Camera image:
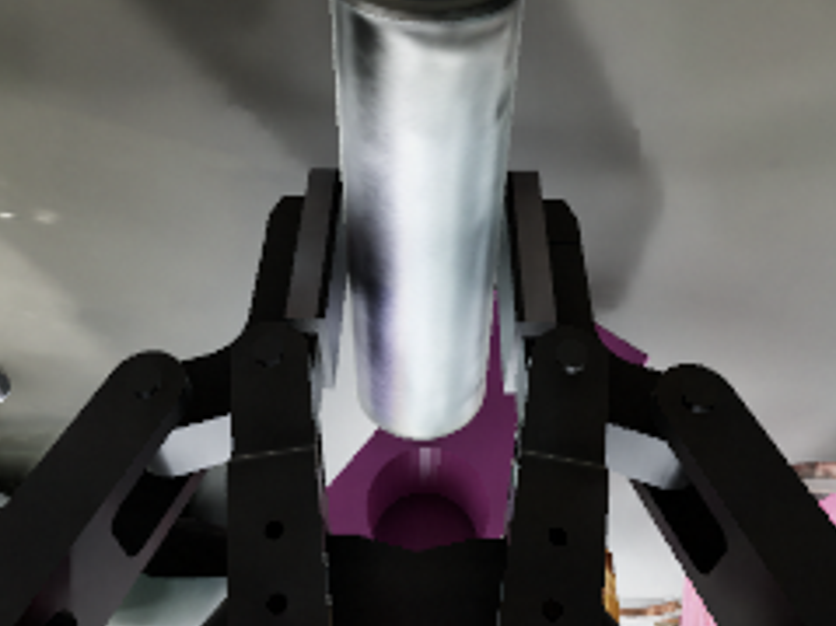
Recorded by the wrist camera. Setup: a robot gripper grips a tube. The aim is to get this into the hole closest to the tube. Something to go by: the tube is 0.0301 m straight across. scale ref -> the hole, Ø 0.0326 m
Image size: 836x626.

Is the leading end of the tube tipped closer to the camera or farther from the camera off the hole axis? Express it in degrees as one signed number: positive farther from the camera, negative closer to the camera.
-12.4

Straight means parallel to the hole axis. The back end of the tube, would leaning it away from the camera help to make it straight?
No

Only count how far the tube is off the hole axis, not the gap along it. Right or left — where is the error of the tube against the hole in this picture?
Left

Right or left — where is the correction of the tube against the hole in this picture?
Right

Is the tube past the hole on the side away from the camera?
Yes

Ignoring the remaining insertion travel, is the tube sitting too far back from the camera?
Yes.

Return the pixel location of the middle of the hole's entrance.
[427, 506]

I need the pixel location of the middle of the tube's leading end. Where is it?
[419, 387]

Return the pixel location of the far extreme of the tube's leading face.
[422, 338]

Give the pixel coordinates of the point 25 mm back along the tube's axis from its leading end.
[421, 313]

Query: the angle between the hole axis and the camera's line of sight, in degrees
18.3

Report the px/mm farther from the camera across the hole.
3.8

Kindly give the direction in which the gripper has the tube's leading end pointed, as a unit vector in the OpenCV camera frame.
[0.00, 0.75, 0.66]

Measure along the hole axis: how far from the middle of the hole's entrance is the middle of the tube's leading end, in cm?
Hard to tell at this size: roughly 3.40 to 5.80 cm. A closer look would settle it.

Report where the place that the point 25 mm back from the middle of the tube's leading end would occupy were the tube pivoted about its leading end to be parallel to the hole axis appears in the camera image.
[421, 334]

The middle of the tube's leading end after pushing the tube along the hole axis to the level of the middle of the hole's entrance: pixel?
[417, 456]

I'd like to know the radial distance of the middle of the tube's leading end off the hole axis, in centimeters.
1.41
